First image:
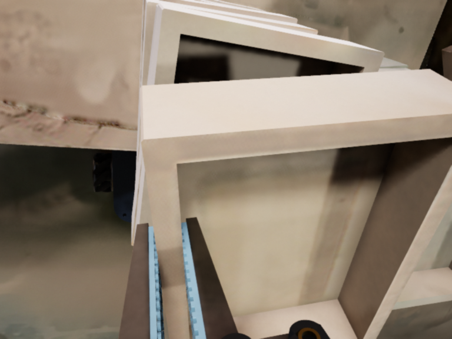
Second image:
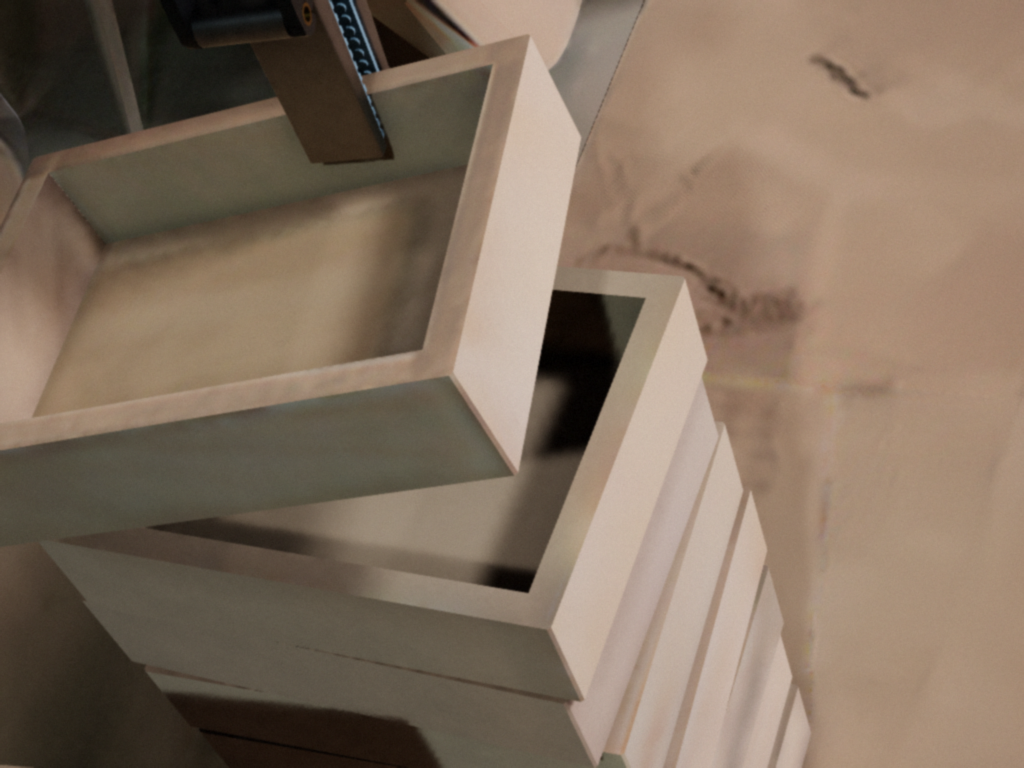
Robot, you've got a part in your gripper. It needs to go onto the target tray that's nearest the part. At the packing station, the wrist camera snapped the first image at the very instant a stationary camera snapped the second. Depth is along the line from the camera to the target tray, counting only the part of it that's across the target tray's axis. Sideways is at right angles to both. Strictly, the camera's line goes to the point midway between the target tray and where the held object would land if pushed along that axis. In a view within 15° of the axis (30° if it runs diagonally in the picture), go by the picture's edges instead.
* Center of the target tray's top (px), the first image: (248, 176)
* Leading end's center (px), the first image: (273, 224)
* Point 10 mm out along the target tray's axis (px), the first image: (252, 184)
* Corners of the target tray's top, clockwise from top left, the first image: (161, 6), (386, 51), (299, 277), (132, 280)
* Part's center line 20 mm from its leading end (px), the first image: (285, 251)
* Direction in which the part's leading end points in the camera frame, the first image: [-0.20, -0.59, 0.78]
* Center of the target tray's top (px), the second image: (358, 407)
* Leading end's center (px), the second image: (279, 342)
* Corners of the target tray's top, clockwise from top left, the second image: (212, 237), (687, 275), (550, 631), (31, 538)
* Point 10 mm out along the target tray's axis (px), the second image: (348, 387)
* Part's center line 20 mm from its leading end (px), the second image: (245, 297)
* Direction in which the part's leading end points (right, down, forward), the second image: [0.39, 0.63, 0.67]
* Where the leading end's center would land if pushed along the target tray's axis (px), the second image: (323, 421)
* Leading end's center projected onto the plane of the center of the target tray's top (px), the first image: (254, 189)

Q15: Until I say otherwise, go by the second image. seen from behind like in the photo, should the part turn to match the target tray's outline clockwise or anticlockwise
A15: clockwise

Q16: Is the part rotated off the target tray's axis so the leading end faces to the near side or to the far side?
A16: Near side

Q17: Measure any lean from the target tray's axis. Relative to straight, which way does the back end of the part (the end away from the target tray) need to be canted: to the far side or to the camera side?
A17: Camera side

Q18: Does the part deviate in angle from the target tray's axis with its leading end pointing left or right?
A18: Right

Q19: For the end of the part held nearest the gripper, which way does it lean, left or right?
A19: left

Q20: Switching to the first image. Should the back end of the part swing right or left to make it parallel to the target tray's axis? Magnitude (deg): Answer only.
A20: 5° right
